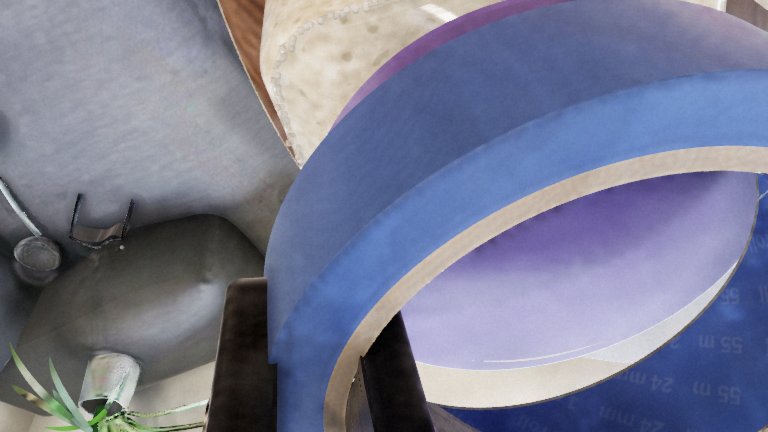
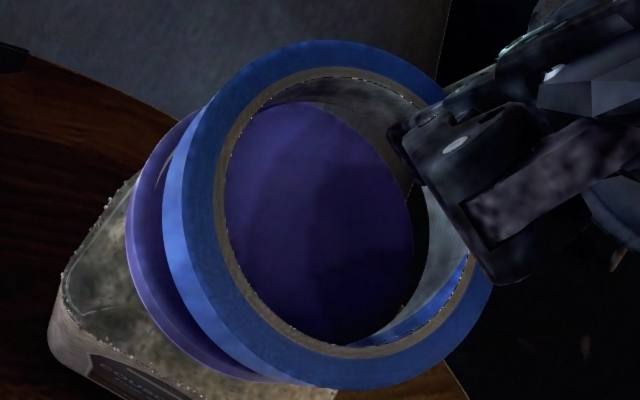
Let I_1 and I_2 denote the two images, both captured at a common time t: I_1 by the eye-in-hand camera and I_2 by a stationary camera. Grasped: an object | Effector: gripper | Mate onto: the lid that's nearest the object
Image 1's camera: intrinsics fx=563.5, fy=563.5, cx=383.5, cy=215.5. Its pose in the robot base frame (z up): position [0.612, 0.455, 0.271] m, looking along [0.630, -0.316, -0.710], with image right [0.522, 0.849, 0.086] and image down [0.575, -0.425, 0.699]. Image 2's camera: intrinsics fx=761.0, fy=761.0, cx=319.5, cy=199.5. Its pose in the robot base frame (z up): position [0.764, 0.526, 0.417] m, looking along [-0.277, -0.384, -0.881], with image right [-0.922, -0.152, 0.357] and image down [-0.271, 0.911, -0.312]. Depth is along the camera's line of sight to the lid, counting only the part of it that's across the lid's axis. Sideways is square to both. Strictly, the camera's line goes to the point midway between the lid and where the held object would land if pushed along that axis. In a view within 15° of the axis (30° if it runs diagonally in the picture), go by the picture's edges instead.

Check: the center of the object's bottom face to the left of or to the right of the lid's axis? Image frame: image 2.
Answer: Right
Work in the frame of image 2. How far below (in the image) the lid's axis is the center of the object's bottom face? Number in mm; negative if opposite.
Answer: +1
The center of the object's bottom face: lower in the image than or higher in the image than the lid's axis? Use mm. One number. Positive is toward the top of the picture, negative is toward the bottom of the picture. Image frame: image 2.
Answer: -1
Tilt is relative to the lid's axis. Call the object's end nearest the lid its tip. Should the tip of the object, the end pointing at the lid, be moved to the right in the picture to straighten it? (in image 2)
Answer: Yes
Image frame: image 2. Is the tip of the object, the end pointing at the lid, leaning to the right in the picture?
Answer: No
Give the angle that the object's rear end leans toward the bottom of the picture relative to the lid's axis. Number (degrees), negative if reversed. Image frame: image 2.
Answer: +7
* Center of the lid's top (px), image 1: [543, 253]
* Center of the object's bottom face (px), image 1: [545, 279]
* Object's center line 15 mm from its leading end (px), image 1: [581, 345]
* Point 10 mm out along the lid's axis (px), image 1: [558, 292]
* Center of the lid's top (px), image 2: [284, 226]
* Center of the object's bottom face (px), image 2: [322, 221]
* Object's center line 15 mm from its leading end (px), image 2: [343, 213]
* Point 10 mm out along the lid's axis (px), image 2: [294, 217]
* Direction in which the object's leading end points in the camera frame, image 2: [-0.40, 0.18, 0.90]
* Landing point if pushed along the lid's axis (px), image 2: [308, 232]
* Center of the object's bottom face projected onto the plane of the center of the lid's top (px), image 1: [527, 230]
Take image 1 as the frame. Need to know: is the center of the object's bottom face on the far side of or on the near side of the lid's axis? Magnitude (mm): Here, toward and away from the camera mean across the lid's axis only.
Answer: 8 mm to the near side
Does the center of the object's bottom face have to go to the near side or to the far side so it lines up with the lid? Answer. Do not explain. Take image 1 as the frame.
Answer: Far side
